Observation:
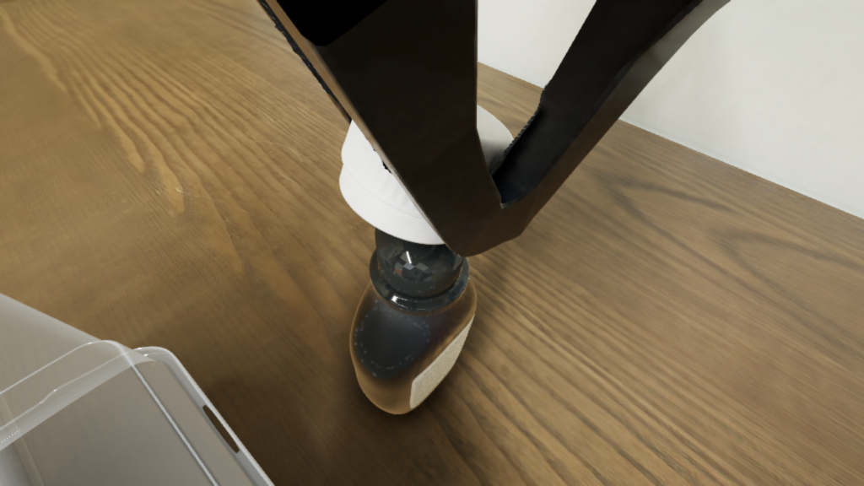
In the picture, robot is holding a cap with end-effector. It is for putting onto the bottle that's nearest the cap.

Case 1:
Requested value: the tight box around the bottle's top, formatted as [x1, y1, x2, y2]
[374, 199, 468, 271]
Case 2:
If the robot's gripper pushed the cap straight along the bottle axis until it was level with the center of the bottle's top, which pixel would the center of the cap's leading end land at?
[406, 240]
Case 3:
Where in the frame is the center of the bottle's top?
[422, 232]
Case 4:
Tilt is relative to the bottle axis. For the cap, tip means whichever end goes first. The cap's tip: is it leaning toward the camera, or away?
toward
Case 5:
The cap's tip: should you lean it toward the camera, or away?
away
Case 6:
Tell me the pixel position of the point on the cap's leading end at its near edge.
[408, 242]
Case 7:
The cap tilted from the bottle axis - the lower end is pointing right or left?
left
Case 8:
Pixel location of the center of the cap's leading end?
[406, 199]
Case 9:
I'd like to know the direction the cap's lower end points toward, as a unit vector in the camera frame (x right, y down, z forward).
[-0.39, 0.73, 0.57]
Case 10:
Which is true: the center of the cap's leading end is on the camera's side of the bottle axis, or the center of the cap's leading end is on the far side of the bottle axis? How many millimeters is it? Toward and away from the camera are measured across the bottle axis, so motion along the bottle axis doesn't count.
2.9 mm to the camera's side
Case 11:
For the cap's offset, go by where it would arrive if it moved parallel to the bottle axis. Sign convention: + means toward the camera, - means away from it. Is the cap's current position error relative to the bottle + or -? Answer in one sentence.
The error is +.
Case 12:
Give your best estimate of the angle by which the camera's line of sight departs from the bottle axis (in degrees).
40
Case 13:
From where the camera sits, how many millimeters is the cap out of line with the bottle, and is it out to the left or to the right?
4.0 mm, to the left
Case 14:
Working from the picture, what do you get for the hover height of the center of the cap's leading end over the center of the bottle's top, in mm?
14.0
